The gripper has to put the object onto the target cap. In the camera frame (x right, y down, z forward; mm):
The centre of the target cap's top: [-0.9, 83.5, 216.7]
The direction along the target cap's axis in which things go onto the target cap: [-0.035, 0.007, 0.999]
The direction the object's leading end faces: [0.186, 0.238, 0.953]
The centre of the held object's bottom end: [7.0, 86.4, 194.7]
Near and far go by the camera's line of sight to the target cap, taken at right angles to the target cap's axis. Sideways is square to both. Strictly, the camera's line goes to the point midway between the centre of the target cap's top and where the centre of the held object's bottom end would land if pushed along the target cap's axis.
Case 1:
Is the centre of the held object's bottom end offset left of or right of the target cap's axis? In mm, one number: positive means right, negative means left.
6.7
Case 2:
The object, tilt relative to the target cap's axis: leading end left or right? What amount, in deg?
Right, 11 degrees
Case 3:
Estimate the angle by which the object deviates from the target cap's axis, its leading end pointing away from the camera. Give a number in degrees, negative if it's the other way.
15
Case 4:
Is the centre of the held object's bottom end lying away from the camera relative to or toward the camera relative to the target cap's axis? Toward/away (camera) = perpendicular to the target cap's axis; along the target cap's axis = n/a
Away
